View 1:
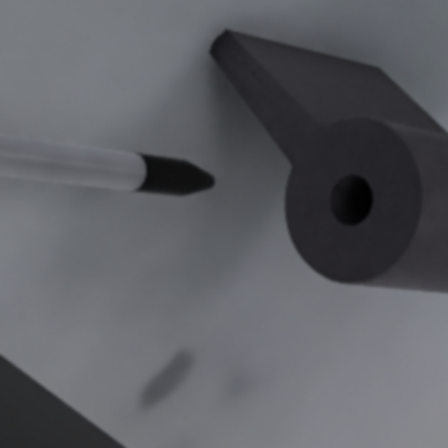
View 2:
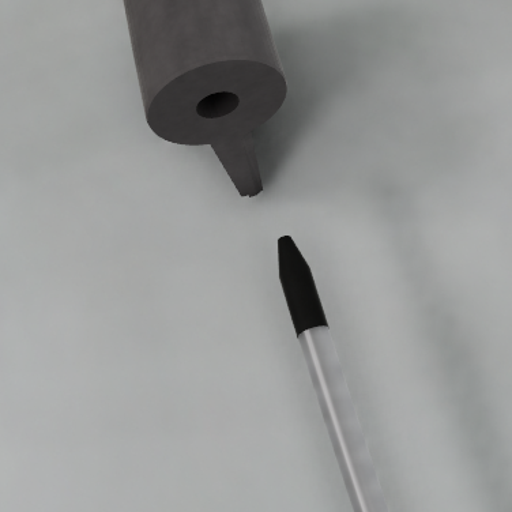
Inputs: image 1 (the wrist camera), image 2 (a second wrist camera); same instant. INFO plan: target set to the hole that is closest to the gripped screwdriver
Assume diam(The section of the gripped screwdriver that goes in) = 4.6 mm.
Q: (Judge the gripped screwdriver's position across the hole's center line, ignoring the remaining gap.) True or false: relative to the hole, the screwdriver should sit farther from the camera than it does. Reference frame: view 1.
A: False

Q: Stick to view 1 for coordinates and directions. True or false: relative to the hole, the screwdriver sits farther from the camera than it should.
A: True
